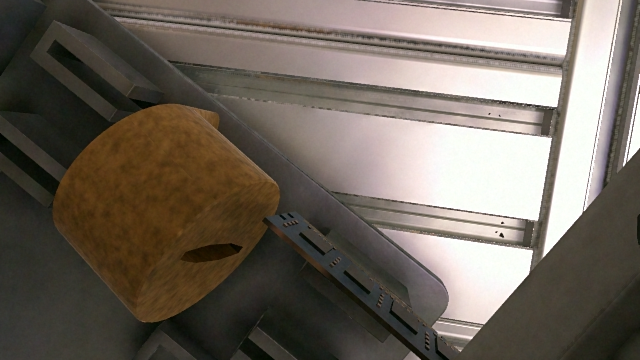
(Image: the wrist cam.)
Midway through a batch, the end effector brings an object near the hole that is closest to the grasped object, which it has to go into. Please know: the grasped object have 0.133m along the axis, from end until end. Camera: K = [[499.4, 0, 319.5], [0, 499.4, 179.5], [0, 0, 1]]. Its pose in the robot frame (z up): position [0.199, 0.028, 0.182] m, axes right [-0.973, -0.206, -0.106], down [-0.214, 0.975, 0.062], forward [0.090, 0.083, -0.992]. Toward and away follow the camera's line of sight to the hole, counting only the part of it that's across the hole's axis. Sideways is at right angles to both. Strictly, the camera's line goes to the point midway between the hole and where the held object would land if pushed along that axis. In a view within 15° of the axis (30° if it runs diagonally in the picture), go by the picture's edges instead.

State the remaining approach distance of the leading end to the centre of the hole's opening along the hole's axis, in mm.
9 mm
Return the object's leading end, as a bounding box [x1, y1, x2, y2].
[261, 211, 295, 221]
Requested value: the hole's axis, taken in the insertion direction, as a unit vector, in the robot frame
[0.87, -0.43, -0.24]
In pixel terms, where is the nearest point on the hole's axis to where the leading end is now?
x=236, y=273
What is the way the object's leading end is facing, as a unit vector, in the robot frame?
[0.89, -0.44, -0.12]
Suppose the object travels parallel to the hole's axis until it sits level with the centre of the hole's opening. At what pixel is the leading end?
x=257, y=195
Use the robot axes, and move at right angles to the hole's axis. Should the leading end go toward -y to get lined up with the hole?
No
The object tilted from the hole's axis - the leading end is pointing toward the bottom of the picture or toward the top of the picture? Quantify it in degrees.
Down, 2°
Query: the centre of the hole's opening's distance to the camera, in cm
14.8 cm
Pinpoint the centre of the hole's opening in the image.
x=214, y=252
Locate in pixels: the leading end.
x=280, y=215
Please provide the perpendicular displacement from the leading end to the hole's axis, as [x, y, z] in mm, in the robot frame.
[9.2, 19.1, -1.2]
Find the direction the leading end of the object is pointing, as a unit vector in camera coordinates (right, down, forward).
[-0.76, -0.63, 0.17]
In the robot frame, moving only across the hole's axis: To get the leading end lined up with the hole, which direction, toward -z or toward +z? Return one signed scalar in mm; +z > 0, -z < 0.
-1
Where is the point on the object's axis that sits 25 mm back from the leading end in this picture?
x=350, y=276
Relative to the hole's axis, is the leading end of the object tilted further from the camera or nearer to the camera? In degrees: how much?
Nearer, 6°
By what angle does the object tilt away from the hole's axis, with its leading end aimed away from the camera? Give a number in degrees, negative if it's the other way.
-6
